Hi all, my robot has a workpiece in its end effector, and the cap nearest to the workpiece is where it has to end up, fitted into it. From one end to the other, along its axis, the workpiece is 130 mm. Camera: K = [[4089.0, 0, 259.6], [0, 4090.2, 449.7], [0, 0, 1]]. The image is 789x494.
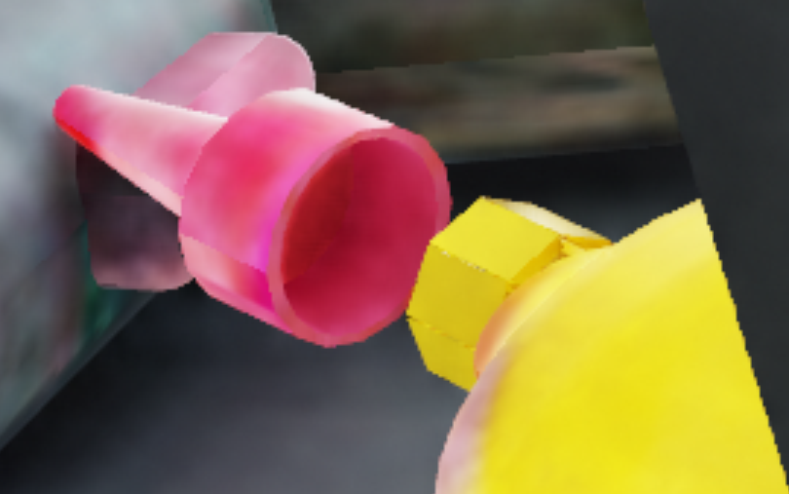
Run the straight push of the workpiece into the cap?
Yes. It's lined up and straight, so slide it straight in.
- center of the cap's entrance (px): [358, 236]
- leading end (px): [480, 287]
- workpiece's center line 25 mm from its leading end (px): [706, 397]
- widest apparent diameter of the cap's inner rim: 206 px
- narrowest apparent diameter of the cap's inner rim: 144 px
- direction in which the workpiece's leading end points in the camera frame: [-0.63, -0.35, 0.69]
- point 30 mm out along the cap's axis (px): [612, 361]
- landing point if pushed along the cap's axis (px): [361, 229]
